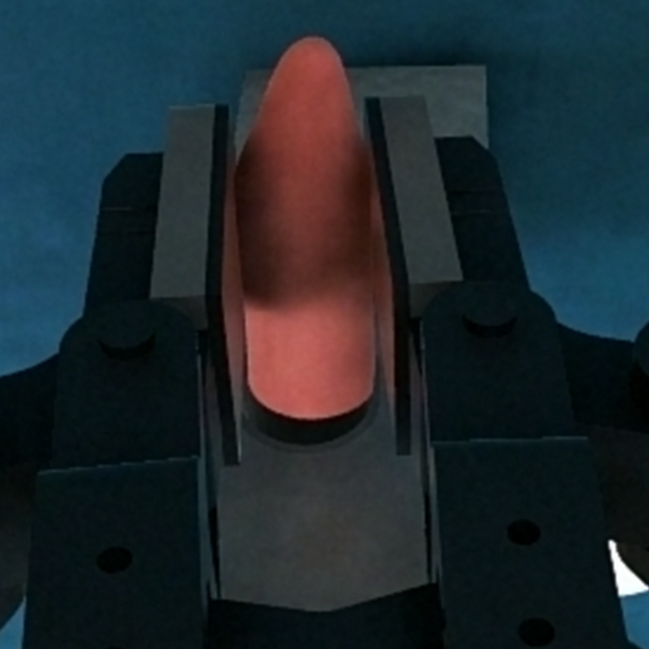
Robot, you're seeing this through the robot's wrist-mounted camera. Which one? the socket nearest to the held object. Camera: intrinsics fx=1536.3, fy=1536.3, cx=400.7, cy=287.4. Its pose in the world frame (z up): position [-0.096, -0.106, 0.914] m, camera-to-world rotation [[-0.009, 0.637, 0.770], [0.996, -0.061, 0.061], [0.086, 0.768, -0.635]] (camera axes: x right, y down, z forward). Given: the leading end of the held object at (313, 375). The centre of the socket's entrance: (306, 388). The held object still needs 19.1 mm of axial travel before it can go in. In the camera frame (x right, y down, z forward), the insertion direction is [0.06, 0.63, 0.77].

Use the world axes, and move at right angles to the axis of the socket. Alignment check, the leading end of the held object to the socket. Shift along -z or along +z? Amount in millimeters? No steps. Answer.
-z, 12.1 mm
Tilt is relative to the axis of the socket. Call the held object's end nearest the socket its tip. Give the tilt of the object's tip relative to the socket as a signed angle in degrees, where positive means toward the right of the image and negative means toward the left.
-6°
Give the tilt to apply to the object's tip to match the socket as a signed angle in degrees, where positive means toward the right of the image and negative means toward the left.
+6°
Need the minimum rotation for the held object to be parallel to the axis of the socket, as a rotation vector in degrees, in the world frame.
[-1, 12, 5]
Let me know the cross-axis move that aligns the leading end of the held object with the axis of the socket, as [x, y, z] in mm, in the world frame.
[0.2, -2.3, -12.1]
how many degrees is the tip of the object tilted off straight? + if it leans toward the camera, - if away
+12°
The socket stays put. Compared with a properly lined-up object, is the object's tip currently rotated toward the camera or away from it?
The tip is rotated 12° toward the camera.
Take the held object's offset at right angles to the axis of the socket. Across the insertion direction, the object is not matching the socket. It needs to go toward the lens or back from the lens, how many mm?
Back from the lens, 12.3 mm.
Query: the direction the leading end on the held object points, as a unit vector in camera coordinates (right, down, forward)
[-0.01, 0.79, 0.61]
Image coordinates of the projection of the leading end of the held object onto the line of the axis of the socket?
(290, 300)
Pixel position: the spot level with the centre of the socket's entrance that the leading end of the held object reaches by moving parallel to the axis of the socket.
(327, 461)
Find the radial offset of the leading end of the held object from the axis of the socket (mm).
12.3 mm
